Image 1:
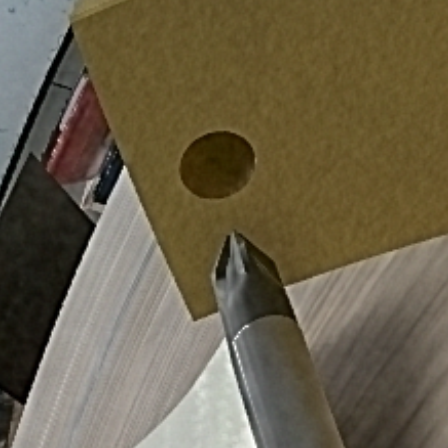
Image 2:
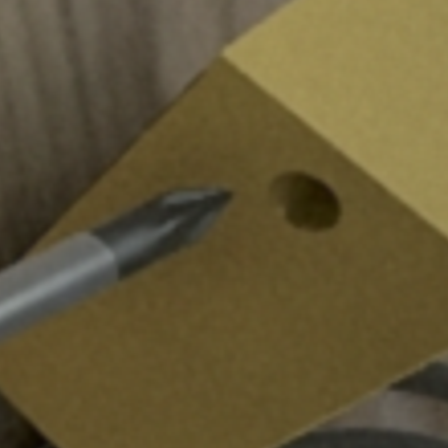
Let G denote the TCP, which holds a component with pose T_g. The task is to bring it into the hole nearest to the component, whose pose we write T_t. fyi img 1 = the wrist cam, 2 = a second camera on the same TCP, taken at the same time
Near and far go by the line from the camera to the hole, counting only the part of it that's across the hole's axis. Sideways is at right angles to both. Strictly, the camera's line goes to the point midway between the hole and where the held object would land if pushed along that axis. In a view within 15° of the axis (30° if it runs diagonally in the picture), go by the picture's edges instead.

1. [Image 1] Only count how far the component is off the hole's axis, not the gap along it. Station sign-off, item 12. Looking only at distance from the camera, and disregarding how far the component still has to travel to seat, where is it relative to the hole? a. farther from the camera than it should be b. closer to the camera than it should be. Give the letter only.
a

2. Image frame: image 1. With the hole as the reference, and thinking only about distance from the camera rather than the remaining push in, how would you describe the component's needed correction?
Closer to the camera

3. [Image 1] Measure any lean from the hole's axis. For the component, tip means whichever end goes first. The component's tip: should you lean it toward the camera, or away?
away

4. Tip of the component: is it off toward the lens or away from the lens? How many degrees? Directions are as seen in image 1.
Toward the lens, 6°

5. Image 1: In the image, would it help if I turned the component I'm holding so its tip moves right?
Yes

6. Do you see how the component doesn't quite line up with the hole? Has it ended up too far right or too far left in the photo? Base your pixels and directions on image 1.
It's ended up too far right.
